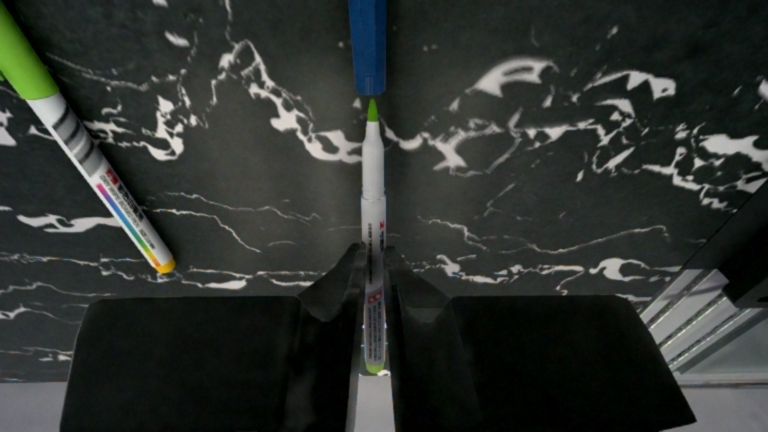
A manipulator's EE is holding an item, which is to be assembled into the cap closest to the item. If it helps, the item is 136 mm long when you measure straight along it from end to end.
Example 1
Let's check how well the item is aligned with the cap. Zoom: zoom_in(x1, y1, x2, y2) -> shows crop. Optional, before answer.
zoom_in(320, 70, 450, 200)
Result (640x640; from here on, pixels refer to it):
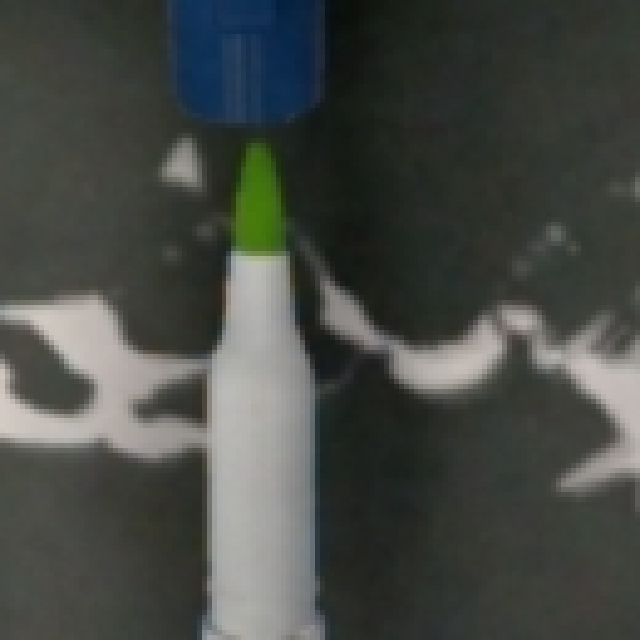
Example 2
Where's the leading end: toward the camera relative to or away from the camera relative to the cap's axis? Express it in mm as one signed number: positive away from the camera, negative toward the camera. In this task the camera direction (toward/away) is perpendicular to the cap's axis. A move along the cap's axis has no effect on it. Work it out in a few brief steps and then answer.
Leading end at [258, 140], cap at [248, 95]
Gap along the axis ≈ 0.8 mm
Pushed straight in, it lands at [258, 130]
Its miss has a component of 35.4 px toward the camera
Scale that way ≈ 5.64 px/mm
Offset = 35.4 / 5.64 = 6.3 mm
Answer: -6.3
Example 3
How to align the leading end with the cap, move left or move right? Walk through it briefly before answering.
Leading end at [258, 140], cap at [248, 95]
Gap along the axis ≈ 0.8 mm
Pushed straight in, it lands at [258, 130]
Its miss has a component of 8.7 px right
Scale that way ≈ 13.82 px/mm
Offset = 8.7 / 13.82 = 0.6 mm
Answer: left
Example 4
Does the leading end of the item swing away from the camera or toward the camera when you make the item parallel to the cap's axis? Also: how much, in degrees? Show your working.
Leading end at [258, 140]
30 mm back along its center line: [262, 537]
If it were straight, that would be at [270, 489]
The difference has a component of 60.6 px toward the camera
At about 7.2 px/mm, that's 60.6 / 7.2 = 8.4 mm
Its tail end leans asin(8.4 / 30) = 16° that way, so its leading end points away from the camera
Answer: 16 deg toward
